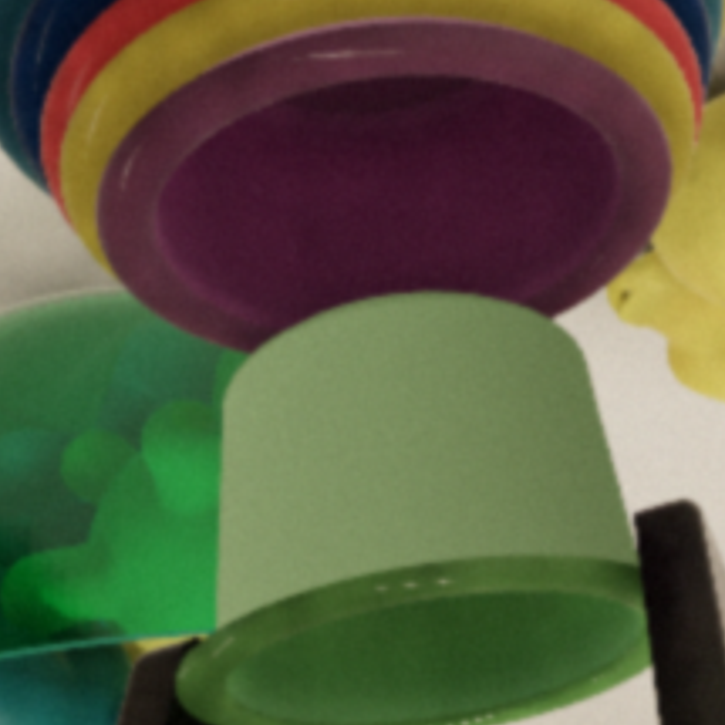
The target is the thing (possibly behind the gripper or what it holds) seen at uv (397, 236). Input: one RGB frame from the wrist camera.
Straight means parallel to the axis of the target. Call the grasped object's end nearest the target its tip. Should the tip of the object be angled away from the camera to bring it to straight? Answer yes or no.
no

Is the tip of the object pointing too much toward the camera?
No

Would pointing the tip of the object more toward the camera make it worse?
No

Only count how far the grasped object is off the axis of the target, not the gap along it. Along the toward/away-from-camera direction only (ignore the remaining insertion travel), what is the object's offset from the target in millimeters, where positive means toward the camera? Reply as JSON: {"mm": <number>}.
{"mm": -30.1}

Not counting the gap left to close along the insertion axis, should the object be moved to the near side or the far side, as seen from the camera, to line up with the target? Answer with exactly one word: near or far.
near

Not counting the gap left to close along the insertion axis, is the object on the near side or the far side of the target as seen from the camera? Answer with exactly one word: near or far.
far
